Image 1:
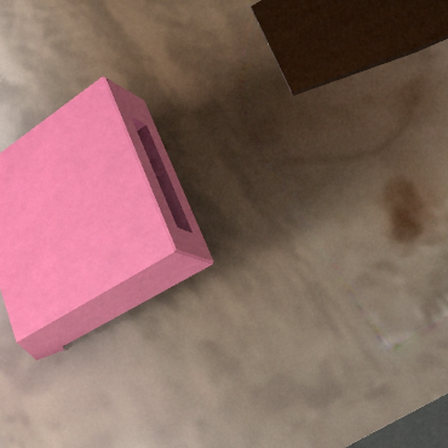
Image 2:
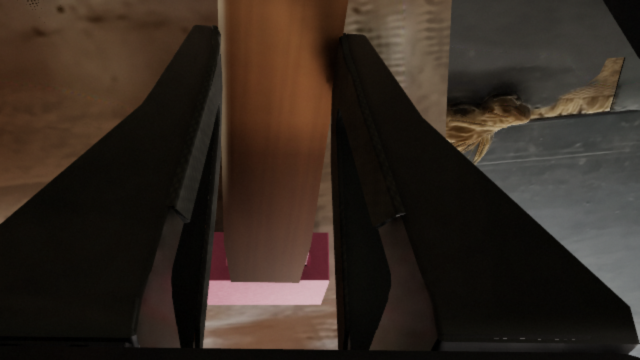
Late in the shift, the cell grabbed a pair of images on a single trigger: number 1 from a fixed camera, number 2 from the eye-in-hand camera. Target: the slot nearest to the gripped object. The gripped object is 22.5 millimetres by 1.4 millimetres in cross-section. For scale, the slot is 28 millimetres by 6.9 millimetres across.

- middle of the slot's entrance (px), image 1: (161, 173)
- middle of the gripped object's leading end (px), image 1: (271, 50)
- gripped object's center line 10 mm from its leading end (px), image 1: (327, 24)
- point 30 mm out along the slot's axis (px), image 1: (288, 92)
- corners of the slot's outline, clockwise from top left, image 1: (130, 115), (146, 124), (193, 233), (177, 227)
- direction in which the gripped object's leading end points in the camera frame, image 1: [-0.89, 0.37, 0.25]
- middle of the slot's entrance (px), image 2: (268, 255)
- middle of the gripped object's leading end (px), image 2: (265, 280)
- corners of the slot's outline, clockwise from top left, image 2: (226, 245), (310, 246), (310, 266), (225, 265)
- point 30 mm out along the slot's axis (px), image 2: (268, 230)
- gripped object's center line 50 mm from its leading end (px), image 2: (272, 169)
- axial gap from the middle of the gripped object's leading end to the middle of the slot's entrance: 33 mm
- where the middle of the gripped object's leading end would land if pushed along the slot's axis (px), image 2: (265, 302)
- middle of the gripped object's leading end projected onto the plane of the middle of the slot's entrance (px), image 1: (120, 151)
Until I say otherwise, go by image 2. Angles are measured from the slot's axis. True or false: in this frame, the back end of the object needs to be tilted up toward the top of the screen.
False
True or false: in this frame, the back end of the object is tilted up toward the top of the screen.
True
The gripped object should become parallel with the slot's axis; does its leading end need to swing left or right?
right
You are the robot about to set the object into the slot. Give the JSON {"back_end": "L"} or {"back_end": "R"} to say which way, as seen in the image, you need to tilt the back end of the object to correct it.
{"back_end": "L"}
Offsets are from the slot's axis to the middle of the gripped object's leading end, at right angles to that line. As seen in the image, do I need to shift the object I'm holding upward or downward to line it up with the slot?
upward
